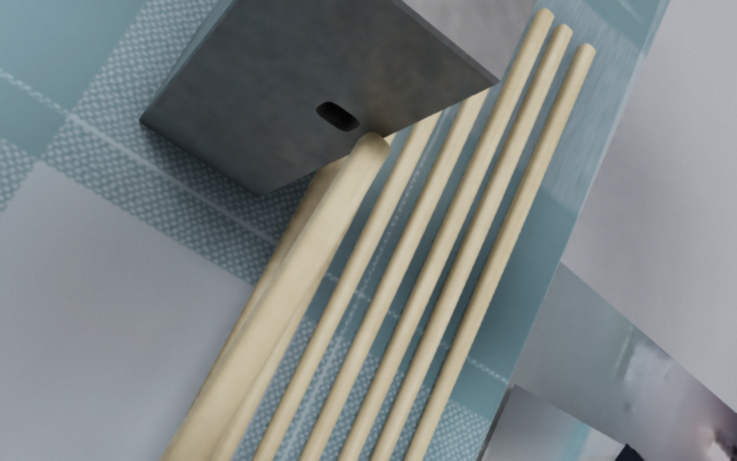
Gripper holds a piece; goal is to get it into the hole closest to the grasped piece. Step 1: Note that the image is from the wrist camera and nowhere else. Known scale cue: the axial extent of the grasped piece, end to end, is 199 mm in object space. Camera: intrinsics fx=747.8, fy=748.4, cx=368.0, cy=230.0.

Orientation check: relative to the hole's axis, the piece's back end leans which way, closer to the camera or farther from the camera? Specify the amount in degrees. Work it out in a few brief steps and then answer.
If it were straight, the piece would be seen about 64° from end-on
It's seen about 49° from end-on
Its back end leans 64 - 49 = 15° closer to the camera, so its leading end points farther from the camera
Answer: closer, 15°
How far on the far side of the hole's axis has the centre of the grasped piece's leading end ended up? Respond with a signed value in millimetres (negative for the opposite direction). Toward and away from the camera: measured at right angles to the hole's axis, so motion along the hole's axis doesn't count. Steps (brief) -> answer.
Leading end at (375, 143), hole at (337, 117)
Gap along the axis ≈ 1.0 mm
Pushed straight in, it lands at (378, 139)
Its miss has a component of 0.7 px farther from the camera
Scale that way ≈ 2.37 px/mm
Offset = 0.7 / 2.37 = 0.3 mm
Answer: 0.3
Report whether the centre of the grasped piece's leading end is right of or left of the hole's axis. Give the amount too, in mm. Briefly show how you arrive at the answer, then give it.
Leading end at (375, 143), hole at (337, 117)
Gap along the axis ≈ 1.0 mm
Pushed straight in, it lands at (378, 139)
Its miss has a component of 46.2 px right
Scale that way ≈ 5.3 px/mm
Offset = 46.2 / 5.3 = 8.7 mm
Answer: right, 8.7 mm
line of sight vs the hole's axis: 64°
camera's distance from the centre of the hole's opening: 14.3 cm
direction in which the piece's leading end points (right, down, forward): [0.40, -0.72, 0.57]
